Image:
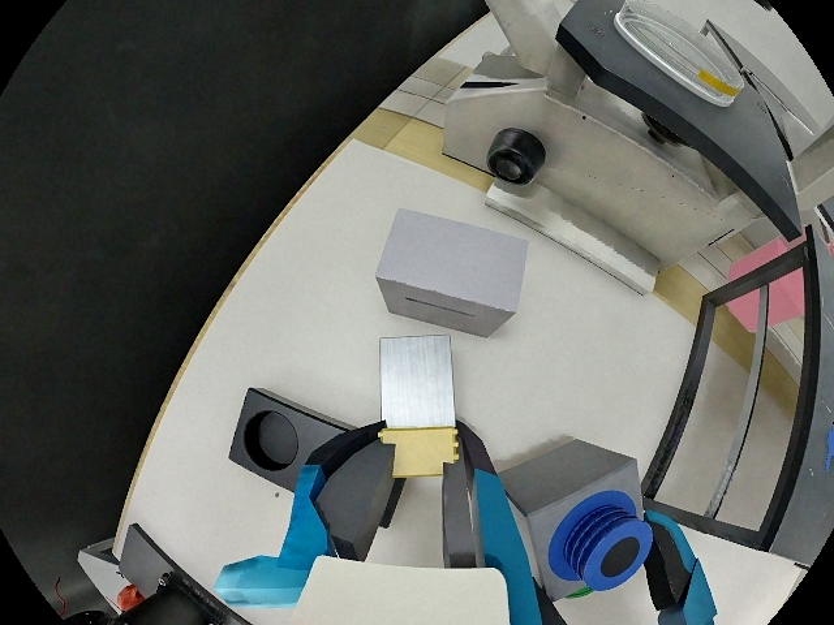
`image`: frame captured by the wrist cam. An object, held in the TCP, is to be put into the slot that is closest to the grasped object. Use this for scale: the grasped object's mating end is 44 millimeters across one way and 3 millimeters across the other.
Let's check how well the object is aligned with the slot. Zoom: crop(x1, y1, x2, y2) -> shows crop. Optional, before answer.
crop(250, 210, 550, 510)
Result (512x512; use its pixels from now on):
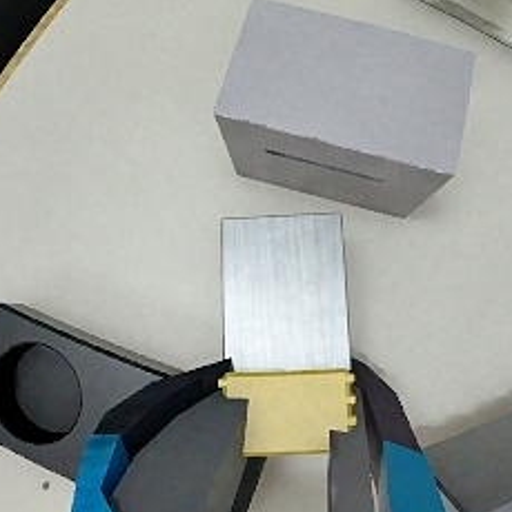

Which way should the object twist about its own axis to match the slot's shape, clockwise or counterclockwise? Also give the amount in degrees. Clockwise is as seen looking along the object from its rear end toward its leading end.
4 deg clockwise

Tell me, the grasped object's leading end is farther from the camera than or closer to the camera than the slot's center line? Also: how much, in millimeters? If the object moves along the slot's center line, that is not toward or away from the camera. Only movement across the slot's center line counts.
Unclear from this view: somewhere between 10 mm closer and 3 mm farther. I'd look again from closer, or from another side.

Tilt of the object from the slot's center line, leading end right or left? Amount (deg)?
17 deg left

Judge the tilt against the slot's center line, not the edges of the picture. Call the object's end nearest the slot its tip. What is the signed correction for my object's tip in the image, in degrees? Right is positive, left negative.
17°

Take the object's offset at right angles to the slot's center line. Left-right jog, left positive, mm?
-11 mm

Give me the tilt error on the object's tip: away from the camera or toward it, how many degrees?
Away from the camera, 7°

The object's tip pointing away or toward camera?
away

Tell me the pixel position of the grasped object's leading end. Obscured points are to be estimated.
(281, 215)

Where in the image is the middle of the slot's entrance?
(324, 166)

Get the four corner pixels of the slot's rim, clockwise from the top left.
(265, 148), (384, 180), (382, 183), (265, 152)

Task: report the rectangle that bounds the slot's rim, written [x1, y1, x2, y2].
[265, 148, 384, 183]

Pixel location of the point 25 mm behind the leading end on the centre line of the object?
(284, 283)

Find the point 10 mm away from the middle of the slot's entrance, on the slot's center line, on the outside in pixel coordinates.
(317, 191)

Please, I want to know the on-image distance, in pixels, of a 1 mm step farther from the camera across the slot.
0.7

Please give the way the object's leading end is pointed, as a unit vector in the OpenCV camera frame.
[-0.04, -0.94, 0.35]

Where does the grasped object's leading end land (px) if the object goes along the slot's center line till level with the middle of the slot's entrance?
(297, 158)

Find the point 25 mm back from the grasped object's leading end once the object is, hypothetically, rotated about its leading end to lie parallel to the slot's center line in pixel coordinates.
(262, 281)
